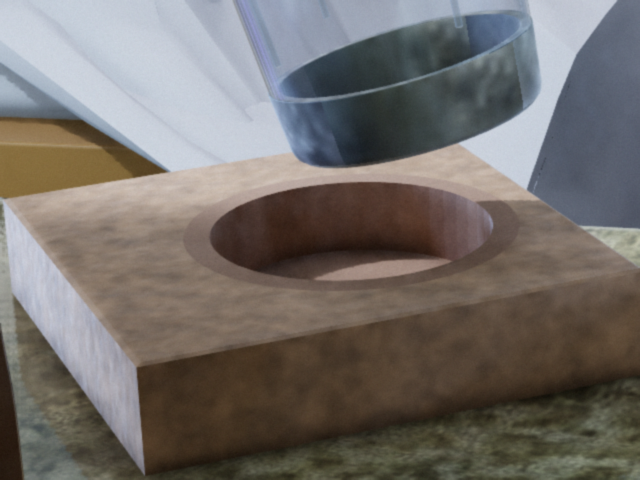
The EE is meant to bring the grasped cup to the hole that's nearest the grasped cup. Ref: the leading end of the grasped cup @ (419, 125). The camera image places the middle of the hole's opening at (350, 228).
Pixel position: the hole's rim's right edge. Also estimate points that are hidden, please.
(492, 222)
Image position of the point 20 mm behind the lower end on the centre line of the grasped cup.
(399, 57)
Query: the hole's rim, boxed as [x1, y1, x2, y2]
[209, 182, 492, 280]
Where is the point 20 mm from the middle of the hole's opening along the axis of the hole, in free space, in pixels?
(347, 161)
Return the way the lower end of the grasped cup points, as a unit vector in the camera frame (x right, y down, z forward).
[0.27, 0.92, 0.27]
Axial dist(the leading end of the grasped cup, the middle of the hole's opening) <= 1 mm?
No
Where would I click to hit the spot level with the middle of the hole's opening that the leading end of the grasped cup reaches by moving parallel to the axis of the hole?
(422, 229)
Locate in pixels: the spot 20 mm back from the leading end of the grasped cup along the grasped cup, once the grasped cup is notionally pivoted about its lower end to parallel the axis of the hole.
(416, 55)
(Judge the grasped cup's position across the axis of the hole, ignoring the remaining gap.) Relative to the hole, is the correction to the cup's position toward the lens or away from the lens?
Away from the lens
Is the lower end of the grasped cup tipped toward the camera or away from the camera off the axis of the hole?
Toward
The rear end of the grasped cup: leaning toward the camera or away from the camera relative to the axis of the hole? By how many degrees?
Away, 4.0°
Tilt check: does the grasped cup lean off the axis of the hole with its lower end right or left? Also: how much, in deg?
Right, 13.2°
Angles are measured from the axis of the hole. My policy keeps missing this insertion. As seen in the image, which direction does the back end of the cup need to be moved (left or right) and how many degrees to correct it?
Right, 13.2 degrees
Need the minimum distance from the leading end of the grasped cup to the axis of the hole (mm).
20.4 mm
